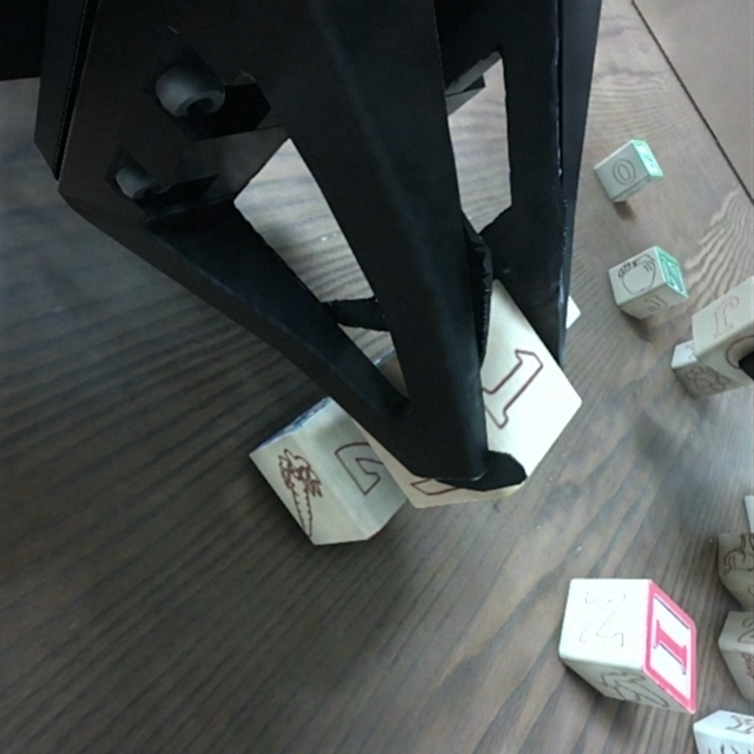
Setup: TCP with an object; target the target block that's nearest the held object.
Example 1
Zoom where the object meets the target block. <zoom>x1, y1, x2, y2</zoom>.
<zoom>200, 280, 560, 640</zoom>
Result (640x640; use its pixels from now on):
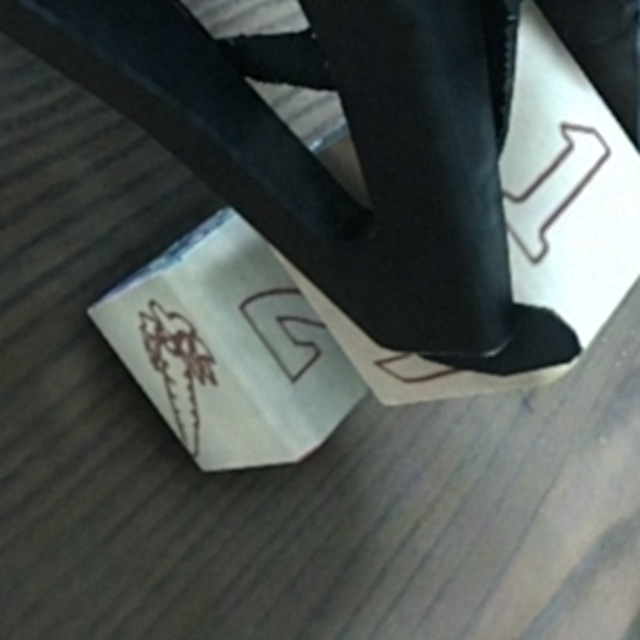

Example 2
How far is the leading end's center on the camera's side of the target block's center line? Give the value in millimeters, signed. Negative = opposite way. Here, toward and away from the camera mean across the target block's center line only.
-5.5

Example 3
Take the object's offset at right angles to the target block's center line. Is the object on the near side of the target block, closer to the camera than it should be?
No

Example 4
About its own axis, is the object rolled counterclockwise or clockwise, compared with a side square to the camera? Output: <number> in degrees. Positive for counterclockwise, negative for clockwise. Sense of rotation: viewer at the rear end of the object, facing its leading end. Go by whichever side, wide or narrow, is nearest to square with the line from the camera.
15

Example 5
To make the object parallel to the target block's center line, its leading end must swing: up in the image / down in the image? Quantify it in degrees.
0 degrees

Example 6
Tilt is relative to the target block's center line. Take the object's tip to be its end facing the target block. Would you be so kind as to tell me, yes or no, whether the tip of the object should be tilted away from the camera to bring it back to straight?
No

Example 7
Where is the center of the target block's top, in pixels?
(309, 296)

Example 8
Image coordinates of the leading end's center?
(379, 239)

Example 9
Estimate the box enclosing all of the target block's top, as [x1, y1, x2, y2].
[169, 155, 426, 459]

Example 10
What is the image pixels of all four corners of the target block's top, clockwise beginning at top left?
(169, 261), (309, 155), (426, 324), (310, 459)

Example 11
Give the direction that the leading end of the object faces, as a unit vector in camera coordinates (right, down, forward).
[-0.51, 0.31, 0.81]

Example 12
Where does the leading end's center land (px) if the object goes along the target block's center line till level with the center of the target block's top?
(329, 260)
